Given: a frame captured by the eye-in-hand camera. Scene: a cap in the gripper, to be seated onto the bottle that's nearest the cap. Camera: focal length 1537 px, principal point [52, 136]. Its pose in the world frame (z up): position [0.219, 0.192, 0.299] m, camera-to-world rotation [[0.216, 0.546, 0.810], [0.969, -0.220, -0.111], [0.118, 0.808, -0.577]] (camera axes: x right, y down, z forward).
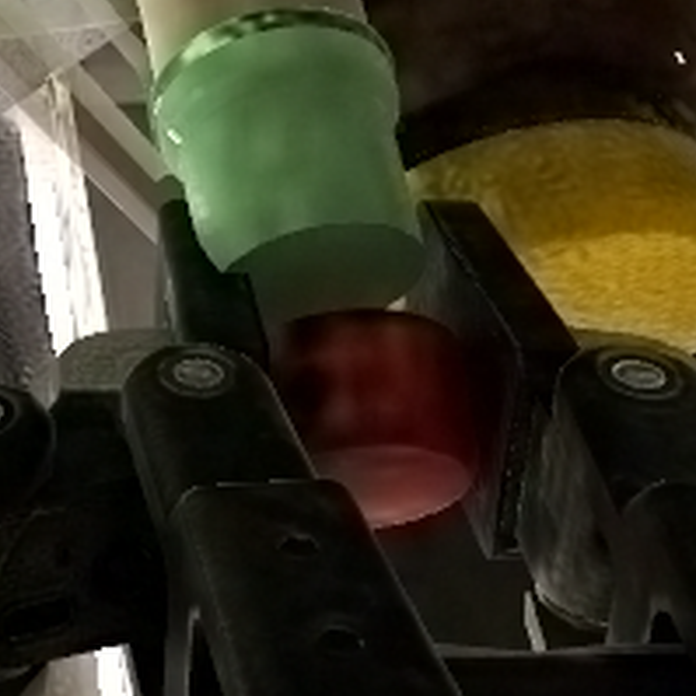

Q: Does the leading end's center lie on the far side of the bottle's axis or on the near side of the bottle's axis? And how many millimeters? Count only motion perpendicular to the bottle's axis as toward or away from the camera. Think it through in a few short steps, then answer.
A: Leading end at [339, 364], bottle at [319, 282]
Gap along the axis ≈ 5.7 mm
Pushed straight on, it lands at [327, 314]
Its miss has a component of 32.4 px to the far side
Scale that way ≈ 4.63 px/mm
Offset = 32.4 / 4.63 = 7.0 mm
=> 7.0 mm to the far side

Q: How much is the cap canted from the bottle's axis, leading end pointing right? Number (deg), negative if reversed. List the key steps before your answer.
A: Leading end at [339, 364]
10 mm back along its center line: [353, 457]
If it were straight, that would be at [363, 456]
The difference has a component of 9.4 px left
At about 10.48 px/mm, that's 9.4 / 10.48 = 0.9 mm
Its back end leans asin(0.9 / 10) = 5° that way, so its leading end points right
=> 5

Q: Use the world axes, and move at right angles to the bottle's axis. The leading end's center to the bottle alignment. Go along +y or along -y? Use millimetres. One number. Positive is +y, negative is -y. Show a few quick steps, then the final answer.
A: Move right ≈ 0.0 mm, along [-0.04, 1.00, 0.00]
Move to the far side ≈ -7.0 mm, along [1.00, 0.04, 0.00]
y: 0.0 × 1.0 + -7.0 × 0.04 = -0.3 mm
=> -0.3

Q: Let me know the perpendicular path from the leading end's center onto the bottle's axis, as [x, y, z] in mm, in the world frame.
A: [-7.0, -0.3, 0.0]

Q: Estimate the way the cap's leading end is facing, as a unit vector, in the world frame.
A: [0.01, 0.09, -1.00]

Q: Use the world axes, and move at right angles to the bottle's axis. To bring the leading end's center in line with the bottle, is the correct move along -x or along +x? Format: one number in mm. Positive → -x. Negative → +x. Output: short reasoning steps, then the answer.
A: Move right ≈ 0.0 mm, along [-0.04, 1.00, 0.00]
Move to the far side ≈ -7.0 mm, along [1.00, 0.04, 0.00]
x: 0.0 × -0.04 + -7.0 × 1.0 = -7.0 mm
=> 7.0

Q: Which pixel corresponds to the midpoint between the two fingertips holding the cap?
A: [307, 274]

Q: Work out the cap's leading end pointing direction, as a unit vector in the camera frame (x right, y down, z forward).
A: [-0.03, -0.82, 0.58]
